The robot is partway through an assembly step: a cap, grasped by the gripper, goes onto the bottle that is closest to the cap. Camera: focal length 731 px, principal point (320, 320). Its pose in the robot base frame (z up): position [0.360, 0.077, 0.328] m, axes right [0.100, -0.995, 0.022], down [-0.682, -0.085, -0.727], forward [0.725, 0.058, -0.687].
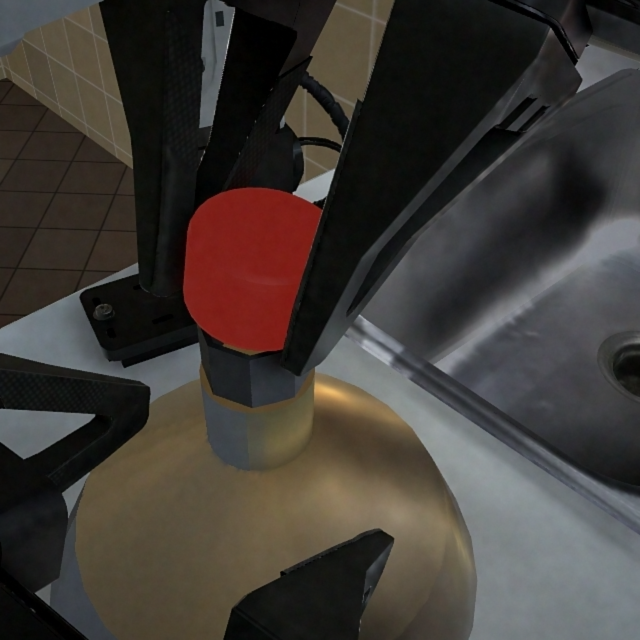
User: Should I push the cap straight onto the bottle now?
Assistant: No. Swing the cap's top 9° left and 3° to the far side, pivoting on its lower end. Then slide it straight on.
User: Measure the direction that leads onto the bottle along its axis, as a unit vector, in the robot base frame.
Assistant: [0.00, 0.00, -1.00]
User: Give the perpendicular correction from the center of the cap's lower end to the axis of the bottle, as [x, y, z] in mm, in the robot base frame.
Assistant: [0.1, 0.5, 0.0]
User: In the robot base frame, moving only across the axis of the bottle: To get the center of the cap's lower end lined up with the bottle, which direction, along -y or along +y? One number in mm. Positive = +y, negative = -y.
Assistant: 0.5
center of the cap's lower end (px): (256, 300)
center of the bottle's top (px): (254, 317)
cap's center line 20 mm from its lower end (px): (268, 230)
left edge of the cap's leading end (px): (183, 296)
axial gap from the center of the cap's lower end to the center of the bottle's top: 5.1 mm
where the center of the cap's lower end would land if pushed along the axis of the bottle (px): (256, 317)
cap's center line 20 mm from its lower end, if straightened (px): (252, 227)
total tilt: 10°
